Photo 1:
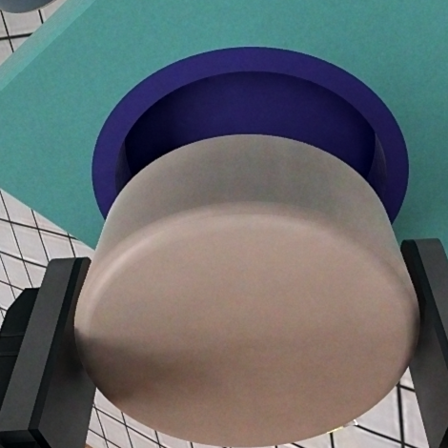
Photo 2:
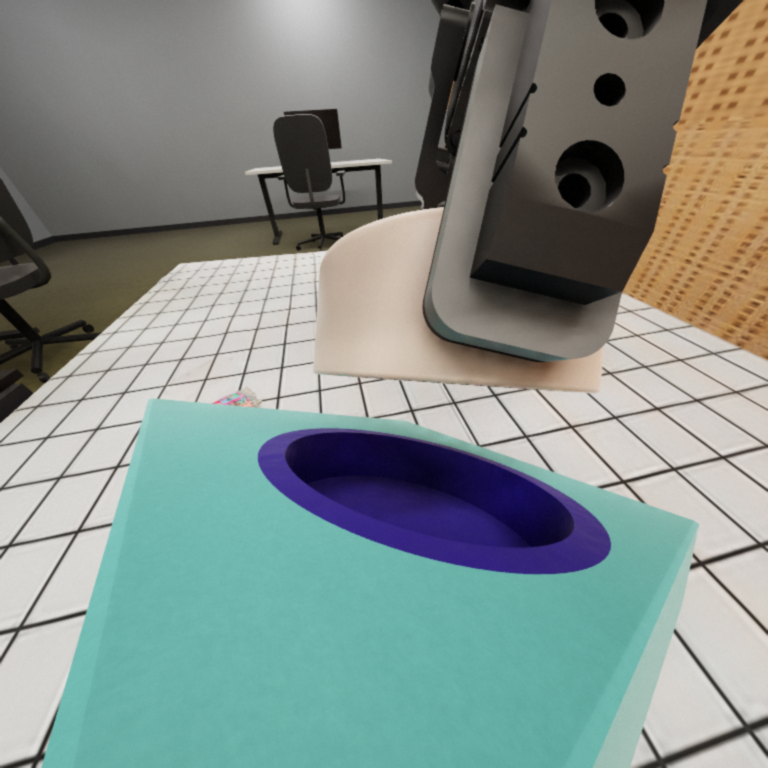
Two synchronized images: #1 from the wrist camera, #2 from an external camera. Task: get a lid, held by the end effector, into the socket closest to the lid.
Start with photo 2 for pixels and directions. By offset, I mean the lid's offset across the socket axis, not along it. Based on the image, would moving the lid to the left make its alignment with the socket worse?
No
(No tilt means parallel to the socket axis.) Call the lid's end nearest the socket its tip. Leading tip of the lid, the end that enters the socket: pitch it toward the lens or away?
Toward the lens
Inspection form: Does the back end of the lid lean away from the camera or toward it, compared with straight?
The back end leans 2° toward the camera.
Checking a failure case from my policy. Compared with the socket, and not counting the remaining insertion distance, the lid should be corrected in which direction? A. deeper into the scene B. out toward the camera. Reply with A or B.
A
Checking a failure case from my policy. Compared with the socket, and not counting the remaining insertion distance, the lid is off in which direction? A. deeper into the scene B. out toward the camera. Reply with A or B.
B
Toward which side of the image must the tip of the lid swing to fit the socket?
Left
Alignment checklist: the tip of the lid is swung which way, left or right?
right
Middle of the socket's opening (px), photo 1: (253, 193)
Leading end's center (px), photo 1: (249, 262)
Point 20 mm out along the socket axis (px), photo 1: (254, 251)
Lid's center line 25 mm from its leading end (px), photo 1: (250, 349)
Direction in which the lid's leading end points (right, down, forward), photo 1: [-0.05, -0.58, 0.81]
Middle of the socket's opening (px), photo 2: (420, 466)
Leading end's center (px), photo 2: (441, 383)
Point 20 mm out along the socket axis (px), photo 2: (435, 391)
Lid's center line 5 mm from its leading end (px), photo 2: (443, 363)
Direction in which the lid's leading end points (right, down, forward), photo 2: [-0.07, 1.00, 0.02]
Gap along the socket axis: 0.022 m
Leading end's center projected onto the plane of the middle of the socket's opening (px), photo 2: (424, 469)
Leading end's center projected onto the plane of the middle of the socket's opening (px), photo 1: (248, 197)
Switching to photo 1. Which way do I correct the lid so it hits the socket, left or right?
right
